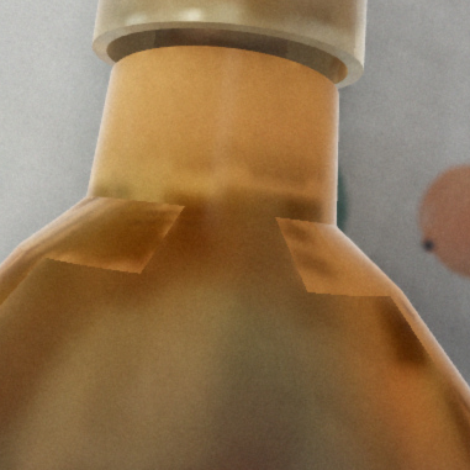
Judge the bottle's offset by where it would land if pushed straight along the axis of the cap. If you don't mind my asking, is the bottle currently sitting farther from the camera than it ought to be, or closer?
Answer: farther
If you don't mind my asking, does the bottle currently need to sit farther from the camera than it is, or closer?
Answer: closer
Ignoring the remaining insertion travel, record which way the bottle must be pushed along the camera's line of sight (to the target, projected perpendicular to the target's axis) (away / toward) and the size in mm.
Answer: Toward, 1.9 mm
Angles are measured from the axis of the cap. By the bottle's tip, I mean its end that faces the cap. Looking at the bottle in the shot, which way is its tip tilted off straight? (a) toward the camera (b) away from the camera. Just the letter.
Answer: b
